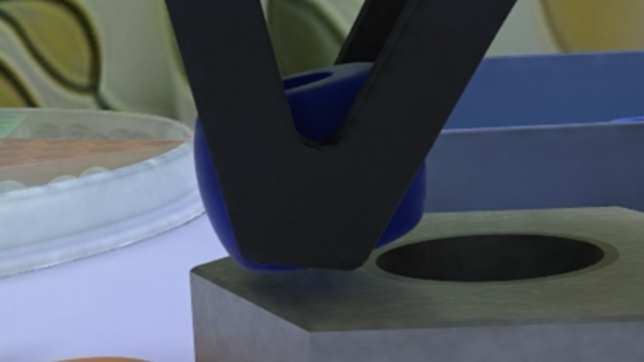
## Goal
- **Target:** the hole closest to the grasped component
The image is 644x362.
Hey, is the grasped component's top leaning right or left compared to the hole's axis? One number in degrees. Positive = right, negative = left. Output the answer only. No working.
-11.1
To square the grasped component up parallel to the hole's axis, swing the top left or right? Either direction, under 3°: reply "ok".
right
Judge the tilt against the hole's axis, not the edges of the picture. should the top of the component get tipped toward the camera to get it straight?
no
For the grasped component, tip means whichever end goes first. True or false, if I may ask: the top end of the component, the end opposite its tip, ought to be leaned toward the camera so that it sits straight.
False
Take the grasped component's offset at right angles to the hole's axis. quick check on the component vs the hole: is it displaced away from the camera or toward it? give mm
toward the camera, 5.2 mm
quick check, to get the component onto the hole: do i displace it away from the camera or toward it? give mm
away from the camera, 5.2 mm
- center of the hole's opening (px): [489, 256]
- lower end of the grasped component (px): [331, 244]
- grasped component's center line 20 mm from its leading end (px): [292, 92]
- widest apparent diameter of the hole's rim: 229 px
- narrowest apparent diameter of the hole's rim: 47 px
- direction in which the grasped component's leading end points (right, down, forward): [0.23, 0.96, 0.18]
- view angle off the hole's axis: 78.1°
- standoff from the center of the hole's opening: 3.5 mm
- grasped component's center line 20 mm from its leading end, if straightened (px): [323, 87]
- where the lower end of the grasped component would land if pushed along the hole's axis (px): [333, 271]
